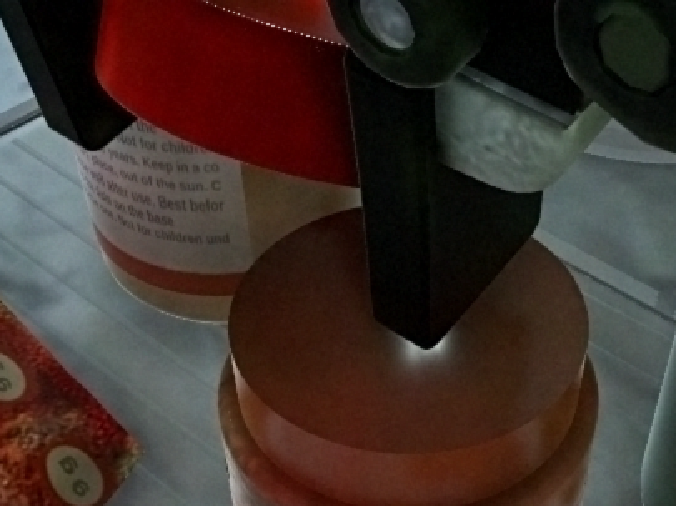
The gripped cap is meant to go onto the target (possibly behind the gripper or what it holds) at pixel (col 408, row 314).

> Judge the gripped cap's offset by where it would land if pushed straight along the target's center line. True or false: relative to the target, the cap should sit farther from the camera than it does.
False

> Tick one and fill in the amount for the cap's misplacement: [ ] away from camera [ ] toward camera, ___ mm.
Away from camera, 17.5 mm

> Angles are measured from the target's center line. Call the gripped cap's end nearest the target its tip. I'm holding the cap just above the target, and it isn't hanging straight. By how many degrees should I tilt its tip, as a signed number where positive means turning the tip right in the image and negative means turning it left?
15°

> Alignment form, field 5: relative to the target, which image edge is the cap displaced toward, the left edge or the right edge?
Left edge

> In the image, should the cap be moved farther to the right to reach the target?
Yes

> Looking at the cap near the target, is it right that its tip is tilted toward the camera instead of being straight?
Yes

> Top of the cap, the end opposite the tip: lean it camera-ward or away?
Camera-ward
